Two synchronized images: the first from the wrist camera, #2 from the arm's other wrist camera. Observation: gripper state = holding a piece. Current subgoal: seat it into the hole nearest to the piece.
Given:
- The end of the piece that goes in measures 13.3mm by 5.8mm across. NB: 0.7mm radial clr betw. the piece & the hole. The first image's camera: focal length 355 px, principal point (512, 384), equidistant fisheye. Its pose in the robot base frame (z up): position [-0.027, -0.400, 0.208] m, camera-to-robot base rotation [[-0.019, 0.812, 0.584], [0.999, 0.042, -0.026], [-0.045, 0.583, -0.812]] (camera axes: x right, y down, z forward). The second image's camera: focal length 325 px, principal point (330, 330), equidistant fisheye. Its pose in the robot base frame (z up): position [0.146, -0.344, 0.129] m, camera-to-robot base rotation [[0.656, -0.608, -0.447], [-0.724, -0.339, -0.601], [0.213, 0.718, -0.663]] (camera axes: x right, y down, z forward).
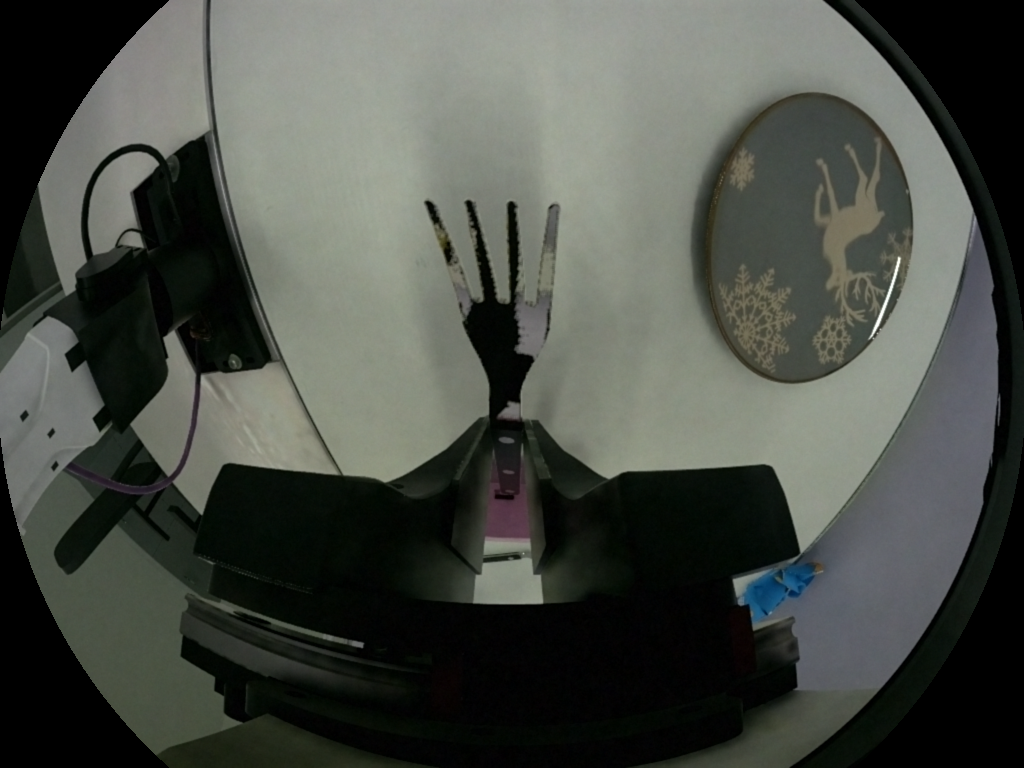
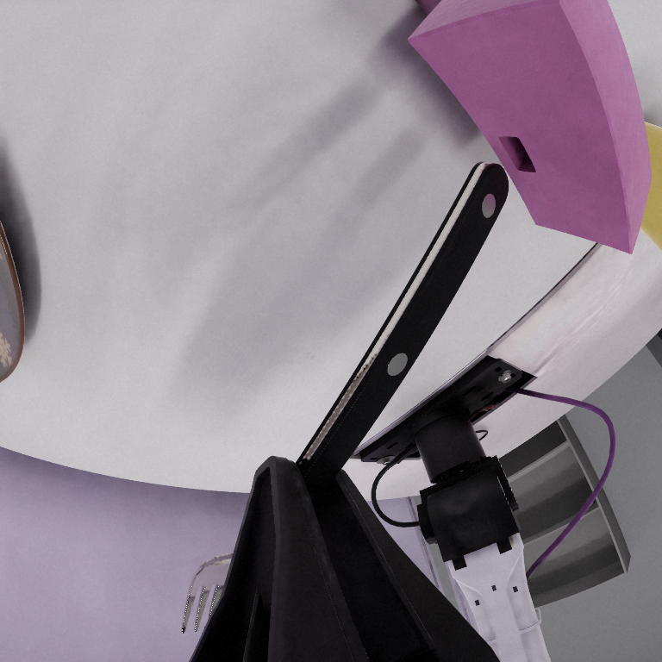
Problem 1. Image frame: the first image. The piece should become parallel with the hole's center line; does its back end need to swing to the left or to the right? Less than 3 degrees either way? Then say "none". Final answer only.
none
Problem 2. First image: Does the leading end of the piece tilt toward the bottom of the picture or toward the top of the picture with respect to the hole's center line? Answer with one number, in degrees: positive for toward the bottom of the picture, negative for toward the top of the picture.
+0.3
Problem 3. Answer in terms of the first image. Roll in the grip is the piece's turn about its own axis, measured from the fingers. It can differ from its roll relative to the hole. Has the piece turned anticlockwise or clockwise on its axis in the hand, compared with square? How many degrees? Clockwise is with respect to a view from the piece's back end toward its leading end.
clockwise, 6.6 degrees
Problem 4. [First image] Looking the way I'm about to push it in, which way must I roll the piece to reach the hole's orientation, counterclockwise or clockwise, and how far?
Counterclockwise, 4.3°.
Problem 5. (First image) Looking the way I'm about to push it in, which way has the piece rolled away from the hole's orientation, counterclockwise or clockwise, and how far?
Clockwise, 4.3°.
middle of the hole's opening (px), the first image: (503, 494)
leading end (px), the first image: (510, 491)
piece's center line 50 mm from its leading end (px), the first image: (509, 471)
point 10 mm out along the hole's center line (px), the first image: (503, 491)
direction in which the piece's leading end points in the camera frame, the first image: [0.01, 0.50, 0.86]
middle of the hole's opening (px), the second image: (518, 154)
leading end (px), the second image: (498, 168)
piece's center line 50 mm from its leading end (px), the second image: (408, 328)
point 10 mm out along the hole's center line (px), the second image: (506, 179)
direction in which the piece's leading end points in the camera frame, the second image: [0.51, -0.85, -0.14]
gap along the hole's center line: 10 mm
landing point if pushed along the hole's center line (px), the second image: (510, 143)
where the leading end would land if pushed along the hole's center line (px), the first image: (510, 494)
